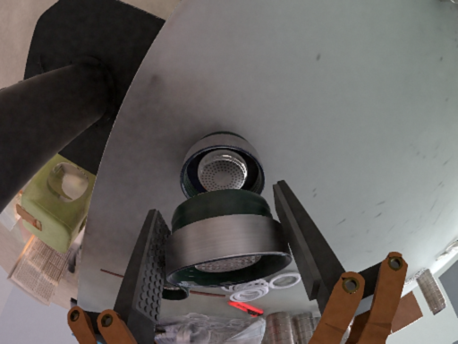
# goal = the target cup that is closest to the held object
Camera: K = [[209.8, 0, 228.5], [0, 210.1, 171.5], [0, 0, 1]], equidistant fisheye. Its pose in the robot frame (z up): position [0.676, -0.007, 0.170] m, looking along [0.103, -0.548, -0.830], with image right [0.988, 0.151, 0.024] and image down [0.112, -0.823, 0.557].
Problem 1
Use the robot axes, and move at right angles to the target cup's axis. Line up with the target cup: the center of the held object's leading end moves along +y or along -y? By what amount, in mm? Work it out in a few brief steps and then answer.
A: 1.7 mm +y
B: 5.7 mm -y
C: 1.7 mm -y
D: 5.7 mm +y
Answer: Move right ≈ 1.1 mm, along [0.99, 0.13, 0.00]
Move to the far side ≈ 5.9 mm, along [0.13, -0.99, 0.00]
y: 1.1 × 0.13 + 5.9 × -0.99 = -5.7 mm
Answer: B

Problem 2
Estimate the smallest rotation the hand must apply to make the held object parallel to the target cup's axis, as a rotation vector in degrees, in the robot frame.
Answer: [-14, -10, 0]

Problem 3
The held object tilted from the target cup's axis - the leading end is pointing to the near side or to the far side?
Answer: Near side

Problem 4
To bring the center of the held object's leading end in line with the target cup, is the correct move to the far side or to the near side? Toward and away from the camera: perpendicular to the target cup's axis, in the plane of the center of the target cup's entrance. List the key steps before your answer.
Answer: Leading end at (220, 217), target cup at (222, 183)
Gap along the axis ≈ 41.9 mm
Pushed straight in, it lands at (221, 177)
Its miss has a component of 6.1 px to the near side
Scale that way ≈ 1.04 px/mm
Offset = 6.1 / 1.04 = 5.9 mm
Answer: Far side

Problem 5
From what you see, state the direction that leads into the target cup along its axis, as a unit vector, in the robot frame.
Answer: [0.00, 0.00, -1.00]

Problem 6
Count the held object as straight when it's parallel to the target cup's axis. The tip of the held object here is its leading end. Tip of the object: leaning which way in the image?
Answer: Left
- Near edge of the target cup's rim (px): (223, 146)
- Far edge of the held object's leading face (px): (219, 236)
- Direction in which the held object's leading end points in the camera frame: [-0.16, -0.75, 0.64]
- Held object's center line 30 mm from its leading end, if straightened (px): (220, 258)
